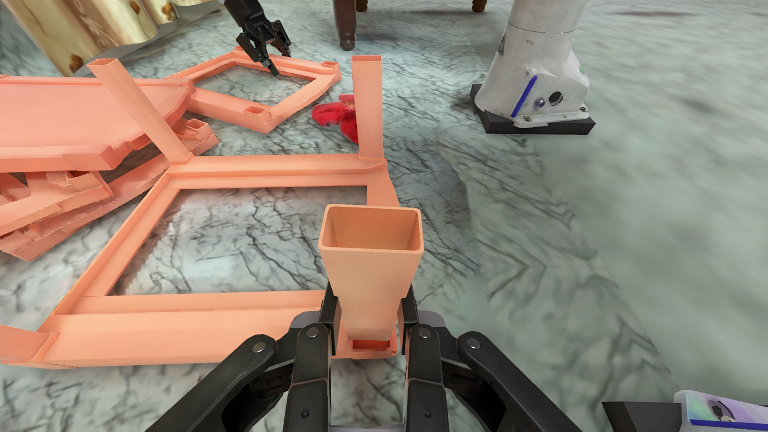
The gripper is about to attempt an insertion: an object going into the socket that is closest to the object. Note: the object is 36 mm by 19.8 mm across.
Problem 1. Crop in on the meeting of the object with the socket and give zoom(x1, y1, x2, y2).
zoom(320, 240, 440, 360)
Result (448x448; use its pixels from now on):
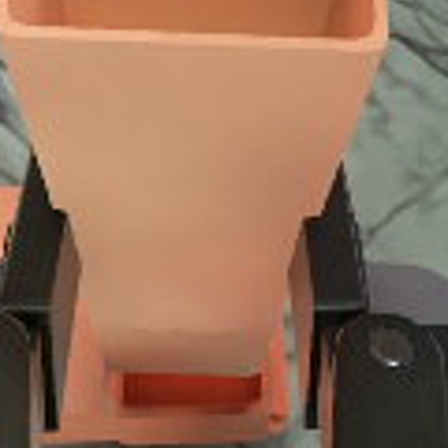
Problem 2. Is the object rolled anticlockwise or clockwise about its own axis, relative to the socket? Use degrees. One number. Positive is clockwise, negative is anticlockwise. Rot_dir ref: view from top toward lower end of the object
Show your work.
Across its lower end, its midline runs from (108, 324) to (261, 329)
Matched to the socket, that would run from (108, 328) to (260, 325)
So it's rolled about 3° clockwise
So: 3
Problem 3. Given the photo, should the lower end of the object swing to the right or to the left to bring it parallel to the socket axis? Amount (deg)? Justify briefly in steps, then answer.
Lower end at (184, 327)
50 mm back along its center line: (186, 267)
If it were straight, that would be at (172, 260)
The difference has a component of 14.5 px to the right
At about 5.21 px/mm, that's 14.5 / 5.21 = 2.8 mm
Its top leans asin(2.8 / 50) = 3° that way, so its lower end points to the left
So: right, 3 degrees
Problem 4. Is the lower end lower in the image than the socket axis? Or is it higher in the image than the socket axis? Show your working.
Lower end at (184, 327), socket at (187, 360)
Gap along the axis ≈ 10.4 mm
Pushed straight in, it lands at (186, 338)
Its miss has a component of 22.0 px toward the top of the picture
Scale that way ≈ 4.47 px/mm
Offset = 22.0 / 4.47 = 4.9 mm
So: higher
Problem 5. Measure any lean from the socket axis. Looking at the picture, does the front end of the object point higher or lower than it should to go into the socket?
higher
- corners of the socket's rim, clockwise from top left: (113, 317), (261, 313), (265, 405), (108, 410)
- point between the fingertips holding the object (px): (187, 171)
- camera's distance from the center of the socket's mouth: 24.2 cm
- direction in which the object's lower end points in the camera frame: [-0.05, 0.60, 0.80]
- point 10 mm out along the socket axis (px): (185, 350)
